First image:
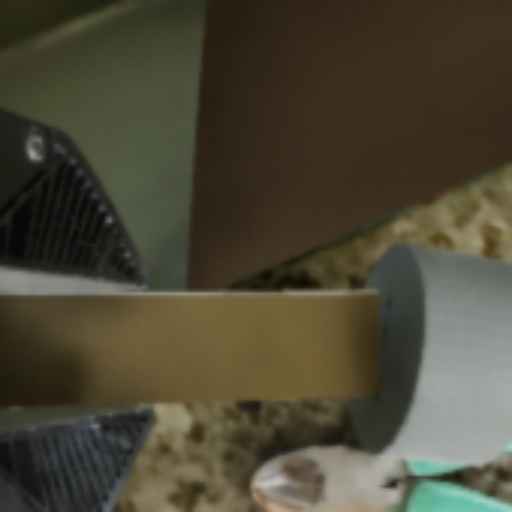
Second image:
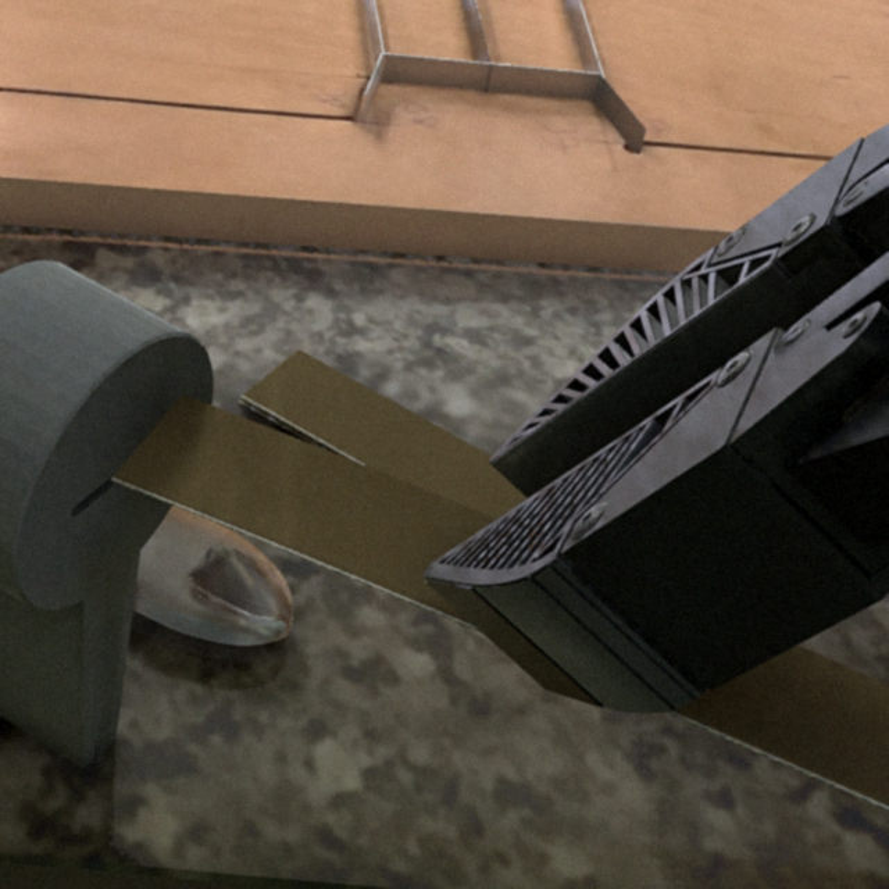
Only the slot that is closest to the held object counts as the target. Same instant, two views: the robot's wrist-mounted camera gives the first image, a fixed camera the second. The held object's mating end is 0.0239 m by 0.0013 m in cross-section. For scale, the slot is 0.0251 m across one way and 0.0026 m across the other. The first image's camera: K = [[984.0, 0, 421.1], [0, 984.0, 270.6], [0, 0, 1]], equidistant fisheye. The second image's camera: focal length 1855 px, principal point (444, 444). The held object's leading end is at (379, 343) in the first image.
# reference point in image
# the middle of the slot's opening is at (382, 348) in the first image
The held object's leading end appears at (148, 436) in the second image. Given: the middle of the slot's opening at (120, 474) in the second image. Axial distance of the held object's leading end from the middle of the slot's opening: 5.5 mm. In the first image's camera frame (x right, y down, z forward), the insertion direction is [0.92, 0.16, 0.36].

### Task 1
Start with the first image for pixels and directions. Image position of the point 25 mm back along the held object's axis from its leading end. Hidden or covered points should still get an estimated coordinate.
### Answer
(273, 345)

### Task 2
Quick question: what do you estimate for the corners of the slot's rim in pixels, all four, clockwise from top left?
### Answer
(387, 298), (391, 297), (378, 399), (374, 399)

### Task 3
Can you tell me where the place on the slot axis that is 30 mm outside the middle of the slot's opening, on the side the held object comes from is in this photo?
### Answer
(263, 331)

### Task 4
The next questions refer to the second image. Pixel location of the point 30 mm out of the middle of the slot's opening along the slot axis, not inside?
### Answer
(266, 559)

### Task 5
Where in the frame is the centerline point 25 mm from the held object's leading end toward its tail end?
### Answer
(286, 494)

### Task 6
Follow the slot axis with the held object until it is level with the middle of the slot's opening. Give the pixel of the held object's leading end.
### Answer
(121, 420)

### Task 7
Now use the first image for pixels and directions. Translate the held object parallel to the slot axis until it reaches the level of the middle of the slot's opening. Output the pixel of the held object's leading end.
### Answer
(401, 346)

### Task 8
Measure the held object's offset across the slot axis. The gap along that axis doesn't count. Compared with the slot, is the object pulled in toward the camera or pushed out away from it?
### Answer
Pulled in

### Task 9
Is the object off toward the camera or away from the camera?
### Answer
toward the camera

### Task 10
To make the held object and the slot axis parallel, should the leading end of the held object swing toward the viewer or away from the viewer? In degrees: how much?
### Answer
0.2 deg toward

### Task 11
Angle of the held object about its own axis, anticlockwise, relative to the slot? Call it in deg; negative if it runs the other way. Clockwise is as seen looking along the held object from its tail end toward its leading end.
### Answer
0.0

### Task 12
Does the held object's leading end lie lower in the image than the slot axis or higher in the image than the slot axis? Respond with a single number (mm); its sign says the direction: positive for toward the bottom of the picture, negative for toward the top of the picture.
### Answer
-1

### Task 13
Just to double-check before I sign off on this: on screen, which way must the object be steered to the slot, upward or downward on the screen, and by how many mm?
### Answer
Downward, 1 mm

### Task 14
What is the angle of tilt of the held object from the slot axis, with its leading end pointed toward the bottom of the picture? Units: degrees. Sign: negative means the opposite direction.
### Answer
-9.1

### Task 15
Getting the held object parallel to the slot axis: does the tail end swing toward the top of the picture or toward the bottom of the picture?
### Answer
up

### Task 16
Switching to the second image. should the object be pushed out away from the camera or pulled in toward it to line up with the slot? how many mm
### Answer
pushed out away from the camera, 10 mm

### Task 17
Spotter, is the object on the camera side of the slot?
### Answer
Yes

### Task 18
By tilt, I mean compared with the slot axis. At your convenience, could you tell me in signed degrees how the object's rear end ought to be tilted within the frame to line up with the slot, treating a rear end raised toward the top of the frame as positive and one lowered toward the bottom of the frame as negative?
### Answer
-6.8°

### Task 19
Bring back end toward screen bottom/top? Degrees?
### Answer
Toward screen bottom, 6.8°
